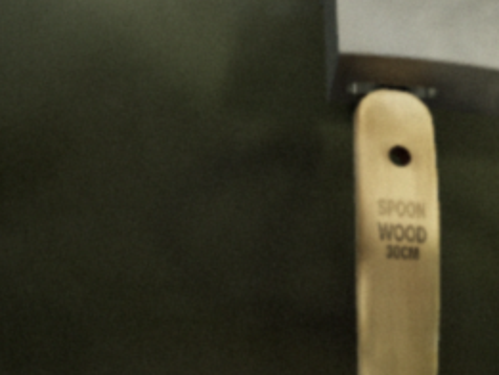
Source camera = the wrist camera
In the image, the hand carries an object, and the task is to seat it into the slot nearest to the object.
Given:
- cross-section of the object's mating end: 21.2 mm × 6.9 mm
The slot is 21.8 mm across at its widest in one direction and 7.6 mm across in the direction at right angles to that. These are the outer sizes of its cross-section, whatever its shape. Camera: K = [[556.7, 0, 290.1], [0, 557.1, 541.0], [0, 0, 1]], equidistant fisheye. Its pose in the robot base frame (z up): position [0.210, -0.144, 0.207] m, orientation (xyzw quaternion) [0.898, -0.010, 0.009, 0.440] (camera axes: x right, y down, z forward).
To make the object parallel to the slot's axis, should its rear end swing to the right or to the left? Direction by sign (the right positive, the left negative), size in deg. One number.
-0.9
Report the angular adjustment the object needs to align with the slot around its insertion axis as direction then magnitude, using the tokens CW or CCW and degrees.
CCW 8.1
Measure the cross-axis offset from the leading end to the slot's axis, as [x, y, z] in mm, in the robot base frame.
[0.2, 0.0, 0.0]
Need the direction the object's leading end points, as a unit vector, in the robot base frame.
[0.00, 0.84, -0.54]
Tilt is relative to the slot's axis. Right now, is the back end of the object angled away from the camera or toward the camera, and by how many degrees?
Toward the camera, 4.4 degrees
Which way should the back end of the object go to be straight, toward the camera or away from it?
Away from the camera, by 4.4°.
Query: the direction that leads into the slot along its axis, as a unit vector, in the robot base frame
[0.00, 0.88, -0.47]
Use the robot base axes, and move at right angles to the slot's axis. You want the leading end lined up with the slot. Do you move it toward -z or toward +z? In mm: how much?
0 mm
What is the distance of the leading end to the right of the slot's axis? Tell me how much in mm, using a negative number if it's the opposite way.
0
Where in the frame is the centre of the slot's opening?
x=392, y=90
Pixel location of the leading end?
x=391, y=93
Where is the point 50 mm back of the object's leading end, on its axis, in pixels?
x=398, y=265
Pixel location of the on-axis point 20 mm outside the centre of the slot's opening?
x=394, y=155
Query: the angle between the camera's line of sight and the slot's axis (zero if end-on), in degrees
68.0°
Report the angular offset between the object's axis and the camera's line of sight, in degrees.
64.0°
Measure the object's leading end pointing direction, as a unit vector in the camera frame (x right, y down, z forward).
[-0.02, -0.94, -0.34]
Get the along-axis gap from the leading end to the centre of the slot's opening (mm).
1 mm
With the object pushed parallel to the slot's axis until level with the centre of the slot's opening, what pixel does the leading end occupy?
x=391, y=89
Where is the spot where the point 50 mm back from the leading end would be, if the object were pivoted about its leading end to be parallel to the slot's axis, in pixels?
x=395, y=266
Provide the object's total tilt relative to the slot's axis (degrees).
4.5°
